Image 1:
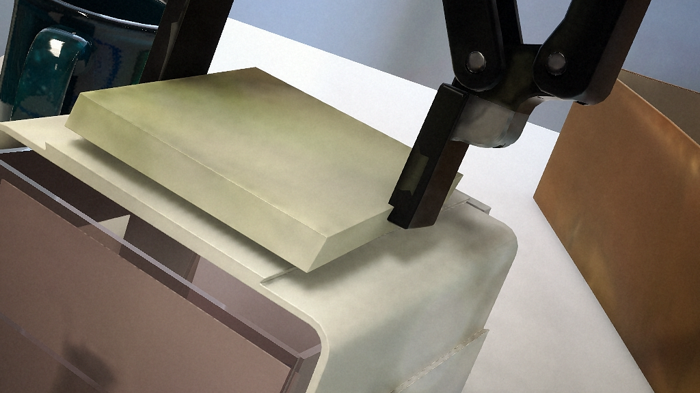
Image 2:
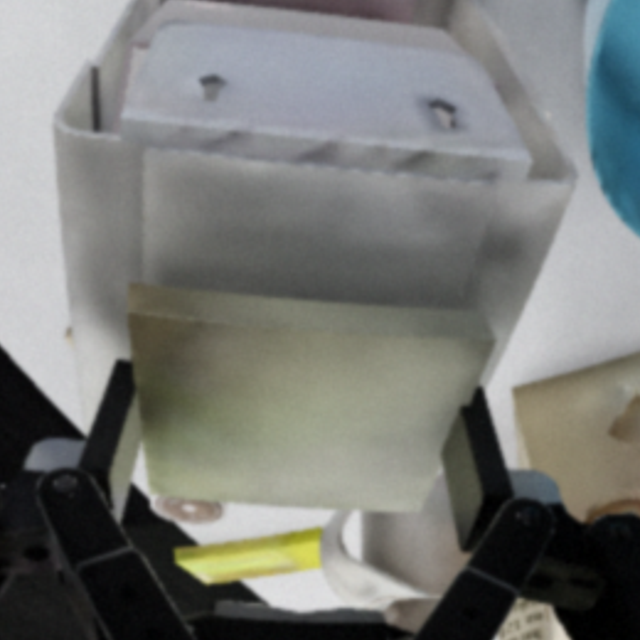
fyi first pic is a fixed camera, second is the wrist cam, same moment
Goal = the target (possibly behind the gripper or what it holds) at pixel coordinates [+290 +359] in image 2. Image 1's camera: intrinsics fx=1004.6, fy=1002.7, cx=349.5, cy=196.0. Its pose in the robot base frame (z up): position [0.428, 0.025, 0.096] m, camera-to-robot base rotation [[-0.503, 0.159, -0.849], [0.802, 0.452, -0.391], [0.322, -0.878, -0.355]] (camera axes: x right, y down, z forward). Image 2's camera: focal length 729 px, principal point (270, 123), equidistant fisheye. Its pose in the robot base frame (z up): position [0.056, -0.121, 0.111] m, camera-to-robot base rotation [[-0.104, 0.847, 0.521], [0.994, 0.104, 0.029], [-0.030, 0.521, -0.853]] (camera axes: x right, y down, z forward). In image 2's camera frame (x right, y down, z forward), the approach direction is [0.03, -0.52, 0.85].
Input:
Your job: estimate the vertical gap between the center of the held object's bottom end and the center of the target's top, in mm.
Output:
4.6 mm
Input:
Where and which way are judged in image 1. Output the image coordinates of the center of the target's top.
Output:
(283, 171)
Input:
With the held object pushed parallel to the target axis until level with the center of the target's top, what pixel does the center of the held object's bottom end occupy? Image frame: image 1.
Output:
(263, 182)
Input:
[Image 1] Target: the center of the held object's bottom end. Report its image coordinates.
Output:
(268, 167)
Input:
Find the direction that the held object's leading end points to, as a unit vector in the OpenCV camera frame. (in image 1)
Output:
[-0.31, 0.87, 0.37]
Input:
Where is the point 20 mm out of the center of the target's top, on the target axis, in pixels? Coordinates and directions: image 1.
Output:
(304, 108)
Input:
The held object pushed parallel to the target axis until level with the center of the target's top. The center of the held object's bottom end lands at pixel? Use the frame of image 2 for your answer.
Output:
(294, 391)
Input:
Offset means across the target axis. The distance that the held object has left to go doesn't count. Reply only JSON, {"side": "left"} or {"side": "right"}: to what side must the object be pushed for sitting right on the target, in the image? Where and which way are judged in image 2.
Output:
{"side": "left"}
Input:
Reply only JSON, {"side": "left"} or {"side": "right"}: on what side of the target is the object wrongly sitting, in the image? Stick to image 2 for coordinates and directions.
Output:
{"side": "right"}
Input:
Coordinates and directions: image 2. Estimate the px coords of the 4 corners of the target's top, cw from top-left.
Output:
(141, 149), (502, 185), (385, 483), (146, 464)
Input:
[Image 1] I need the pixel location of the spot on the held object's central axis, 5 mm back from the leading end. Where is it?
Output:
(274, 151)
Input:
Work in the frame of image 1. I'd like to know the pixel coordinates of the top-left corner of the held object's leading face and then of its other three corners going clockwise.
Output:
(56, 127), (241, 93), (450, 201), (307, 273)
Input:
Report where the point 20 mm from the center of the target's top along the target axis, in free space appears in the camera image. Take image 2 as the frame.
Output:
(289, 425)
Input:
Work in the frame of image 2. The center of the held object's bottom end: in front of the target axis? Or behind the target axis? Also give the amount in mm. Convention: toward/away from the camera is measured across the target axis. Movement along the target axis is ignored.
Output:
behind, 13.0 mm
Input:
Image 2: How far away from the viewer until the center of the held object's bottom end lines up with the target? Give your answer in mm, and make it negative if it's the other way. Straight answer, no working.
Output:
-13.0
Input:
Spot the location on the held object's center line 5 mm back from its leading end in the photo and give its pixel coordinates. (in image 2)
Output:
(293, 421)
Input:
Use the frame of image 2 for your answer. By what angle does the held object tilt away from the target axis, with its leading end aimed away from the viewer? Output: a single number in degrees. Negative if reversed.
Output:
-1
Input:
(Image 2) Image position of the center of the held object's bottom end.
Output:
(293, 405)
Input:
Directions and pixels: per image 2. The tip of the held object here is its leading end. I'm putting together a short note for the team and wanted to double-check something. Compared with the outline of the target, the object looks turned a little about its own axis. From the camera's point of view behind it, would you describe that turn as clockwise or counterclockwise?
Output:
Counterclockwise
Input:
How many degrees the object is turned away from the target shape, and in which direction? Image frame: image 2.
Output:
2° counterclockwise
